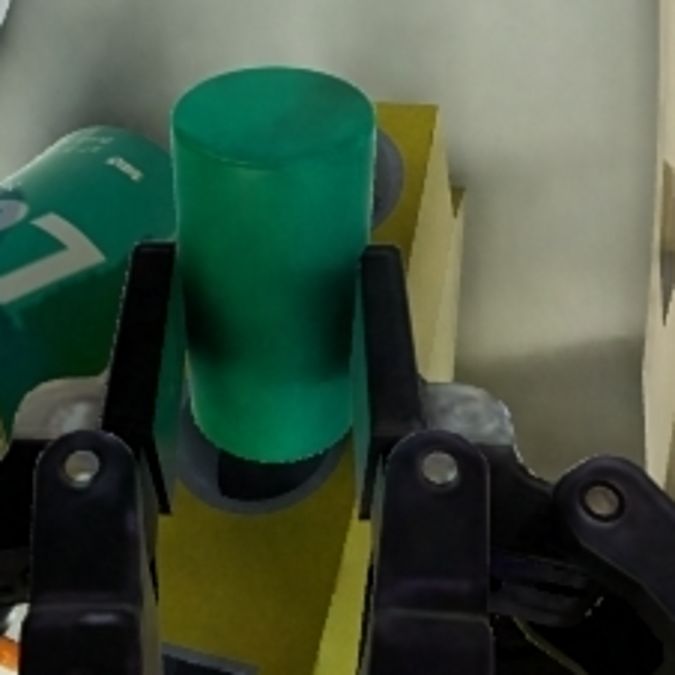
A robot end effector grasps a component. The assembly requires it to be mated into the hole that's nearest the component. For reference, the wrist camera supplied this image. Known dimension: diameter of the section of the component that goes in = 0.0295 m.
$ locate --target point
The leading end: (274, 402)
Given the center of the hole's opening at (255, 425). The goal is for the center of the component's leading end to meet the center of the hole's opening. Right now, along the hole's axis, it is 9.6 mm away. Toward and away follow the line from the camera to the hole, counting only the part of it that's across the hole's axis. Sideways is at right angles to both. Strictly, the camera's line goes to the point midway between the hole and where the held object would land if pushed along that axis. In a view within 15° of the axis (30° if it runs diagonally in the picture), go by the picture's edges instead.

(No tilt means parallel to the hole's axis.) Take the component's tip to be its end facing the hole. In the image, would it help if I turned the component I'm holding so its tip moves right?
Yes
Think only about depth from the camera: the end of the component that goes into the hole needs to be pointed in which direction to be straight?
Away from the camera
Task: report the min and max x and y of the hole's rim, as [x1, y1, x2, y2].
[179, 353, 335, 501]
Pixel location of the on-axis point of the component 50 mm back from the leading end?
(271, 166)
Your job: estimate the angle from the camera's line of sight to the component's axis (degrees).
44°
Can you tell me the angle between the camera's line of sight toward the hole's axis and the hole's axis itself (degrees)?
24°
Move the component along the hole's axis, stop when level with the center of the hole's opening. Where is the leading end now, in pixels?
(286, 420)
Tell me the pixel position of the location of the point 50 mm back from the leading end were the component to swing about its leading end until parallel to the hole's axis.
(192, 267)
